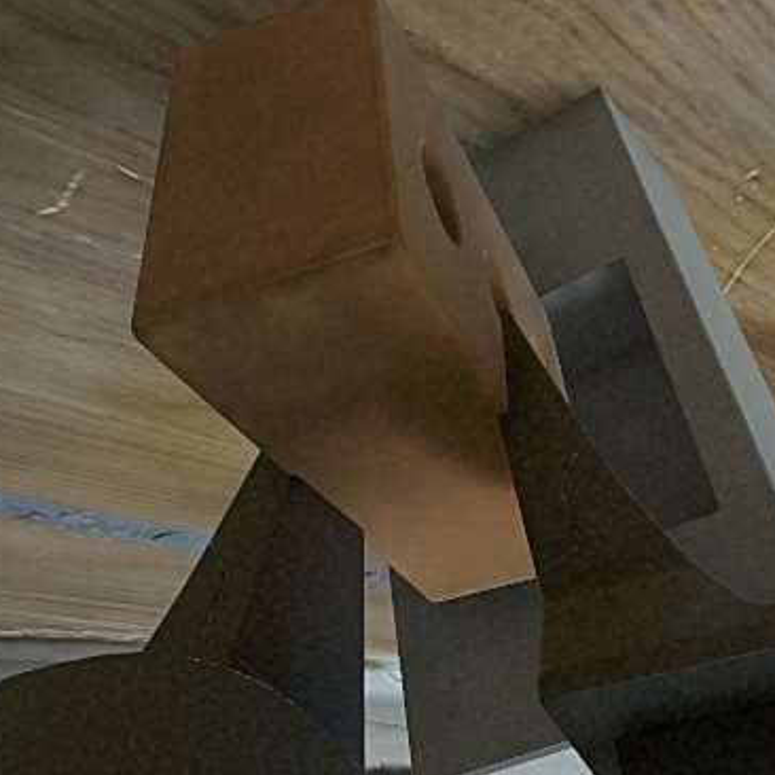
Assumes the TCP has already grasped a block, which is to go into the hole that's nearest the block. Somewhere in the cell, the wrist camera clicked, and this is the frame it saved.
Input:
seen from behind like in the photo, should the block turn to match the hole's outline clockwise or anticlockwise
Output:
anticlockwise
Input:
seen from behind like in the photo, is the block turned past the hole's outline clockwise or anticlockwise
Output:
clockwise
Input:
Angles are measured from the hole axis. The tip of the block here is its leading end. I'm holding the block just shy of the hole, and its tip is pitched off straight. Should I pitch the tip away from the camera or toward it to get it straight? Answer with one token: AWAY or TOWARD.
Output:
TOWARD
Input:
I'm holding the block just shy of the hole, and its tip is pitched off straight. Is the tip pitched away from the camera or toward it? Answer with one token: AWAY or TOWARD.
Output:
AWAY
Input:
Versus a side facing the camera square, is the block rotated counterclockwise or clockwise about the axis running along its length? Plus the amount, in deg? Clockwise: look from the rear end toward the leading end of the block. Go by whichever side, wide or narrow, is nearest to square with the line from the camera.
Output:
Clockwise, 24°
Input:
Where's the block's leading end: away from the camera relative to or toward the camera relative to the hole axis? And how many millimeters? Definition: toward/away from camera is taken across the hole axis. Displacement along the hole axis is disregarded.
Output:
Away, 7 mm
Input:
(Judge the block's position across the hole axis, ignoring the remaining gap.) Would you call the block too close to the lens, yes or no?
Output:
No
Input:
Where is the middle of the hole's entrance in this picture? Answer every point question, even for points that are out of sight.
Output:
(584, 405)
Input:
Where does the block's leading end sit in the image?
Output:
(495, 448)
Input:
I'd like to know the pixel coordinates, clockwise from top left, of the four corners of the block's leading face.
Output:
(408, 358), (548, 316), (607, 561), (433, 605)
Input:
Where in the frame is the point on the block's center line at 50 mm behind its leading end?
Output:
(405, 321)
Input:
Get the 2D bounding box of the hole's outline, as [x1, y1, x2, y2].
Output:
[481, 256, 721, 579]
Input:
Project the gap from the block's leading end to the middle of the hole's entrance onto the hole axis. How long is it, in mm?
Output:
9 mm
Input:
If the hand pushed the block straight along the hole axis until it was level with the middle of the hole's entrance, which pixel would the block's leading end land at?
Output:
(516, 461)
